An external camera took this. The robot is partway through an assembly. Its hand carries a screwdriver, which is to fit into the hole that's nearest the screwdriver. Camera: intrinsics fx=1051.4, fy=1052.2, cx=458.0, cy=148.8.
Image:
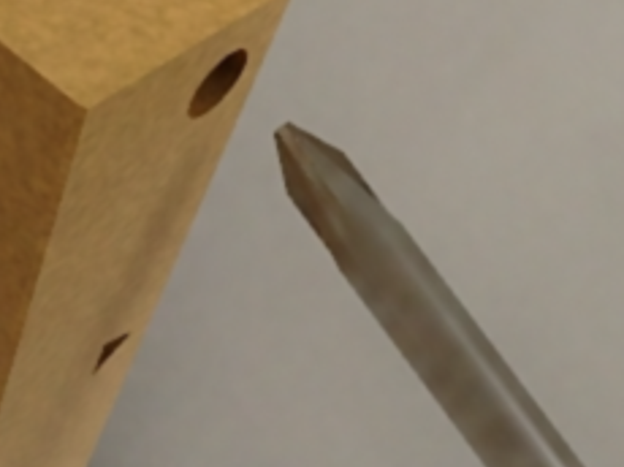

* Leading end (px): (281, 127)
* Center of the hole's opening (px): (218, 84)
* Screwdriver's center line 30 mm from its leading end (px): (492, 410)
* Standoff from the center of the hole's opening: 6 mm
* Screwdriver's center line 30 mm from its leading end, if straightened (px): (556, 345)
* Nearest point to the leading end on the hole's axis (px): (274, 128)
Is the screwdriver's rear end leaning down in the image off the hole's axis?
Yes
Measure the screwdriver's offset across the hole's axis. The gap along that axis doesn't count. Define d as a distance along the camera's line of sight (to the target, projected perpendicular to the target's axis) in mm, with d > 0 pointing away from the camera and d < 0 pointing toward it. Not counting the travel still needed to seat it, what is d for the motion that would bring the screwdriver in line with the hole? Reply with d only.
-2
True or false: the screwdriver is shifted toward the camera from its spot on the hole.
False
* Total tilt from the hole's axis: 15°
